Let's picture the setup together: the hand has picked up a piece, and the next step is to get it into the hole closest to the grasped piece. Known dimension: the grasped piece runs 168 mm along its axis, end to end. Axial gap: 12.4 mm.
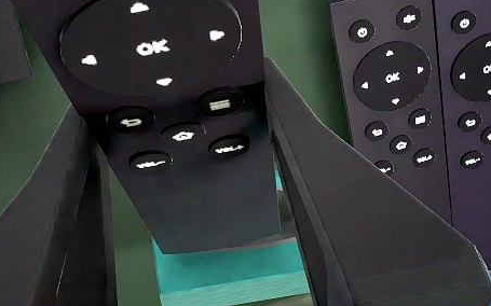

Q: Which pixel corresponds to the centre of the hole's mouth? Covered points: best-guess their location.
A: [253, 218]
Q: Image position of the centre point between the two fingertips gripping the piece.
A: [176, 90]
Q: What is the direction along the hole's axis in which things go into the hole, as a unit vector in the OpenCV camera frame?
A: [0.00, 0.48, 0.88]
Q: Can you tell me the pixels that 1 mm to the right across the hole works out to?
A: 2.6
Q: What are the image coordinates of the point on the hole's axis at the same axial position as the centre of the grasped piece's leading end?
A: [255, 208]
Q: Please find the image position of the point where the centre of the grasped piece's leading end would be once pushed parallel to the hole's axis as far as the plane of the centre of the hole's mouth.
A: [217, 236]
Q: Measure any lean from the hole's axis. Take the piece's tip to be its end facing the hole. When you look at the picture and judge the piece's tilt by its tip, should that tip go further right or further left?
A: The tip should go further left.
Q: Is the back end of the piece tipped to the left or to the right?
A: left
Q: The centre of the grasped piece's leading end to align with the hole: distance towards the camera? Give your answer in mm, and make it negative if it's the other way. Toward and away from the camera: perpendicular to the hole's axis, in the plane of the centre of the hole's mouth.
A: -9
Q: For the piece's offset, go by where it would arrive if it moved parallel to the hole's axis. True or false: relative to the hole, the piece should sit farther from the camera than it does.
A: True
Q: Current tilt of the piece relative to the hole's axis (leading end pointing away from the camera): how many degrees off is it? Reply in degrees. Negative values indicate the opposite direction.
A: -1
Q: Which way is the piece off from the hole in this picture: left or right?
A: left
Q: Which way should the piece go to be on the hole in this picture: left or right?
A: right
